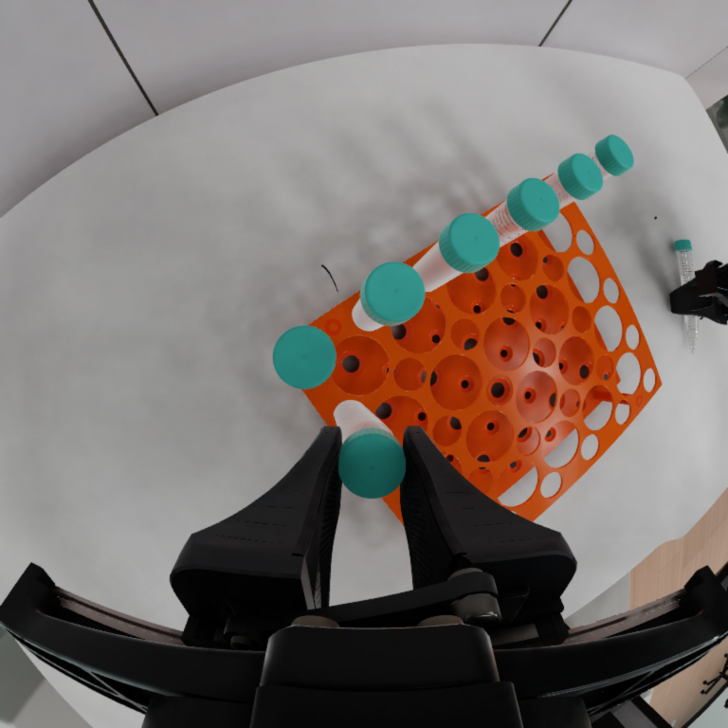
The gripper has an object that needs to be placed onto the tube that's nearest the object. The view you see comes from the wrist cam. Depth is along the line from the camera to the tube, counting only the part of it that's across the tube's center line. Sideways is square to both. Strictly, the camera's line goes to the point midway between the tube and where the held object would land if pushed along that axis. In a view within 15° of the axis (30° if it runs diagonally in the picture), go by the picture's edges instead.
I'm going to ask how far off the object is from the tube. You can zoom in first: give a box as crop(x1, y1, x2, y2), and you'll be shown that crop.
crop(300, 380, 450, 530)
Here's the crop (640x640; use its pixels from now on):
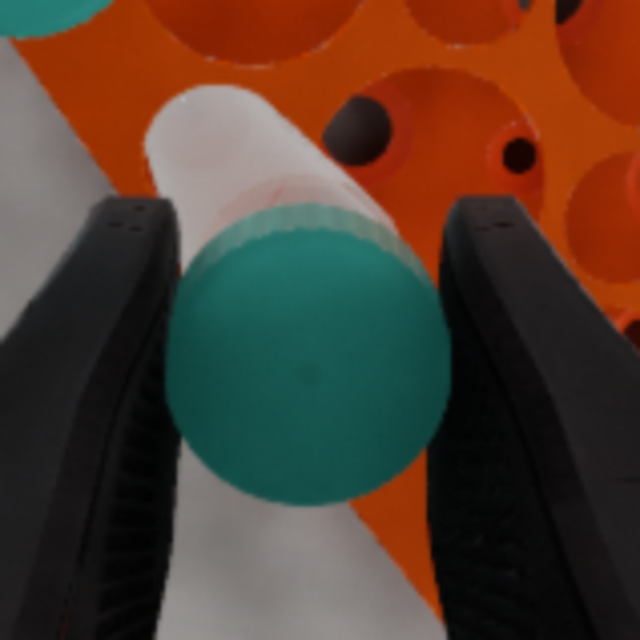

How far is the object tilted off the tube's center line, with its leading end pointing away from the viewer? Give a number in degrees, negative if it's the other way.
6

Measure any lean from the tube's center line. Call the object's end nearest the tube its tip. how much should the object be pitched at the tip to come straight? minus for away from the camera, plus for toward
+6°

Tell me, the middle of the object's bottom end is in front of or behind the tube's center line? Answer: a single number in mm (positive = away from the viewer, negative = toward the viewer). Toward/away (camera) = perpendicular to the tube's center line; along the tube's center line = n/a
3.6

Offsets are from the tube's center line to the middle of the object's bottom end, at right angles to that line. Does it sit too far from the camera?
Yes.

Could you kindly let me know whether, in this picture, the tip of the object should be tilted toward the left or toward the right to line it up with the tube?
The tip should be tilted toward the left.

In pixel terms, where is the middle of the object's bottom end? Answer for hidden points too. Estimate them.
[305, 340]

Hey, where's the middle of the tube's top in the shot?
[300, 282]

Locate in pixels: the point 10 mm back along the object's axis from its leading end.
[308, 371]

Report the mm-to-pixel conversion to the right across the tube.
13.0

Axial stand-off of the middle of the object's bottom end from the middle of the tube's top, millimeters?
2.4 mm

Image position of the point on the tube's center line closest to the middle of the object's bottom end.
[305, 289]

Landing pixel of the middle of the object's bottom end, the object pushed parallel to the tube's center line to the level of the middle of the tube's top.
[301, 332]

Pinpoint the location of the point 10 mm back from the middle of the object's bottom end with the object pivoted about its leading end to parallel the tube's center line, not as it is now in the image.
[325, 379]

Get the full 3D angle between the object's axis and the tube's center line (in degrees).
8°
